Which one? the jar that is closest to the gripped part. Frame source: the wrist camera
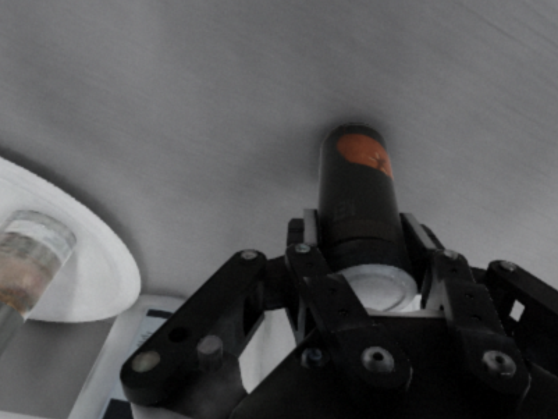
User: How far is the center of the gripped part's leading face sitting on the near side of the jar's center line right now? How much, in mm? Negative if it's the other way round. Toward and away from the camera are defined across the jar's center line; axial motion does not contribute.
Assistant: +0.4
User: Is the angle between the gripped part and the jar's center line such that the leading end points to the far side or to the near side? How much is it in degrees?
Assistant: near side, 1 deg
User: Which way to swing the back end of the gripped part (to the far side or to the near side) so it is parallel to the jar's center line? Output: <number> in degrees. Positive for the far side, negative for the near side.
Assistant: -1
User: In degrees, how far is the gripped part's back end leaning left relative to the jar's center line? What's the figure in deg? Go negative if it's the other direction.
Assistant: -4
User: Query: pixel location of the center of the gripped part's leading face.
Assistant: [361, 270]
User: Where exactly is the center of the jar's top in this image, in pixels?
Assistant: [360, 267]
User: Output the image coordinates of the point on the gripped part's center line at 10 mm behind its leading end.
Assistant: [364, 290]
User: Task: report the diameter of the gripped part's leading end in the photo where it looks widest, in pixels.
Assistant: 96 px
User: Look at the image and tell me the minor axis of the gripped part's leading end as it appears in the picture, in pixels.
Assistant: 56 px
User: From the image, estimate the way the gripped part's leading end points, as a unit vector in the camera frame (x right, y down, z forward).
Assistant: [-0.02, -0.73, 0.68]
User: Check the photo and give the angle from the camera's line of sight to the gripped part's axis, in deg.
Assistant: 55 deg
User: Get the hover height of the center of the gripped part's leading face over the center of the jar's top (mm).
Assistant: 1.7 mm
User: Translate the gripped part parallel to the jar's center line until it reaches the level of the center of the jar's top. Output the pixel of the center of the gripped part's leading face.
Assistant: [361, 266]
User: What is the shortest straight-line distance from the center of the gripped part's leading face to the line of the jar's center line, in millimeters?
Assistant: 0.7 mm
